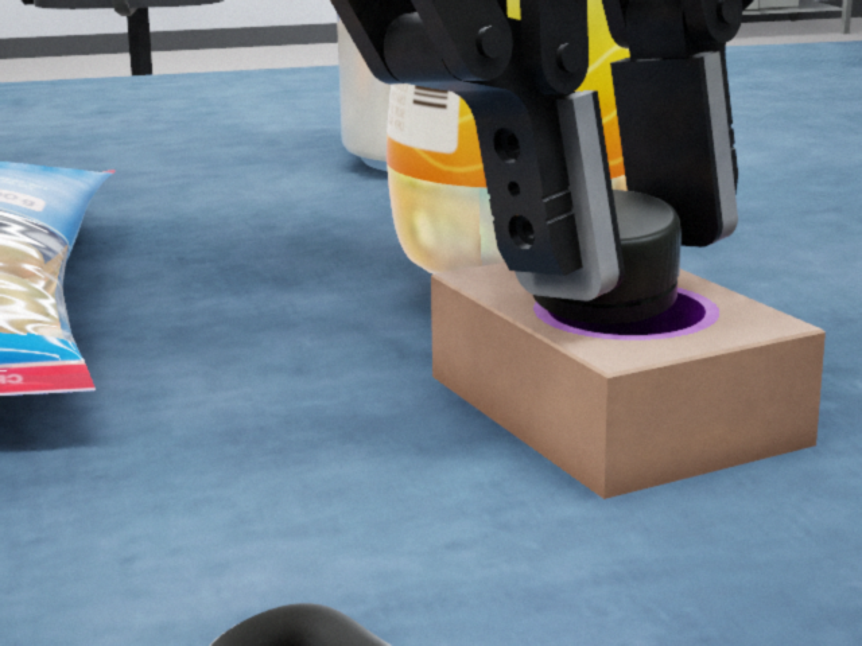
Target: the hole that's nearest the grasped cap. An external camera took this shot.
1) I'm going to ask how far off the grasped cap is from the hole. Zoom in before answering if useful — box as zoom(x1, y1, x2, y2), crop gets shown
zoom(470, 160, 800, 490)
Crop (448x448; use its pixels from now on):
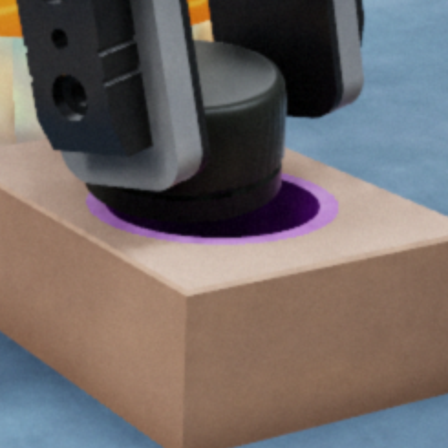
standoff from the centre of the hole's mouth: 2 mm
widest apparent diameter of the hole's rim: 215 px
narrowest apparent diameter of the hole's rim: 68 px
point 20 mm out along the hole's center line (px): x=215, y=69
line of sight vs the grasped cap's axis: 64 degrees
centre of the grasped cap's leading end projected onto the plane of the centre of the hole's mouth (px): x=181, y=193
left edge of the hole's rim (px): x=104, y=199
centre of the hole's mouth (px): x=211, y=202
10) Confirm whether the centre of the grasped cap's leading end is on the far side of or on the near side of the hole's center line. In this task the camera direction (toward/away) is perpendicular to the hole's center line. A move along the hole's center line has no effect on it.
far side
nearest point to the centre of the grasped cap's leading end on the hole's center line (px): x=212, y=188
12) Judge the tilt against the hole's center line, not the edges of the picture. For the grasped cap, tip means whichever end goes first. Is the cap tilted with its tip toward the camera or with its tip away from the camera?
It's tilted 8° with its tip away from the camera.
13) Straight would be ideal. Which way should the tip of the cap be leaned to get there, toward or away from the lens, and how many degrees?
Toward the lens, 8°
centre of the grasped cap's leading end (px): x=182, y=179
